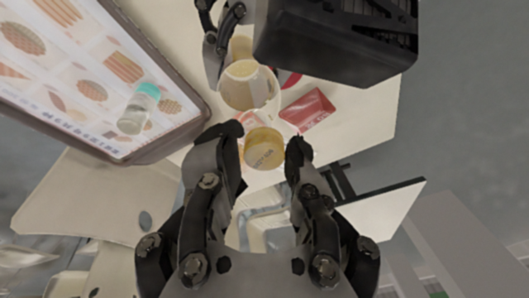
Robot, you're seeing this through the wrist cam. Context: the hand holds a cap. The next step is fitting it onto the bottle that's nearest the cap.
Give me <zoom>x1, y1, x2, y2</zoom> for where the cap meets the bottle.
<zoom>200, 90, 300, 190</zoom>
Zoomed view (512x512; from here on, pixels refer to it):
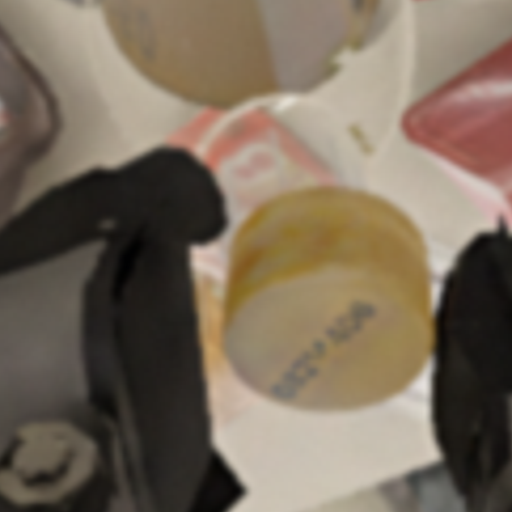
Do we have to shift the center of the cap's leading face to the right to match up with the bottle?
no
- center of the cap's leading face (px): (328, 263)
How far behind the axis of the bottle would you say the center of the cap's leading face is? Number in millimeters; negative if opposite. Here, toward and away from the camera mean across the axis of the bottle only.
1
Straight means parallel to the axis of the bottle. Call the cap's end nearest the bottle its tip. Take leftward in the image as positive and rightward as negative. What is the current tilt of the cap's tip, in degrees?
-9°
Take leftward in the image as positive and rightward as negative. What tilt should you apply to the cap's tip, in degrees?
9°
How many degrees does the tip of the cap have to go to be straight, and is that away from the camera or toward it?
3°, toward the camera
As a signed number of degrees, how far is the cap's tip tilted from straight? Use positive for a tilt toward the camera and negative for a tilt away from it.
-3°
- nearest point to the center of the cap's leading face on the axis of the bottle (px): (304, 263)
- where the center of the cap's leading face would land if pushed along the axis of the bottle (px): (323, 242)
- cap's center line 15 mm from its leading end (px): (328, 339)
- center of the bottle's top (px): (300, 242)
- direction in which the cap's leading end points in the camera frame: [0.00, -0.71, 0.71]
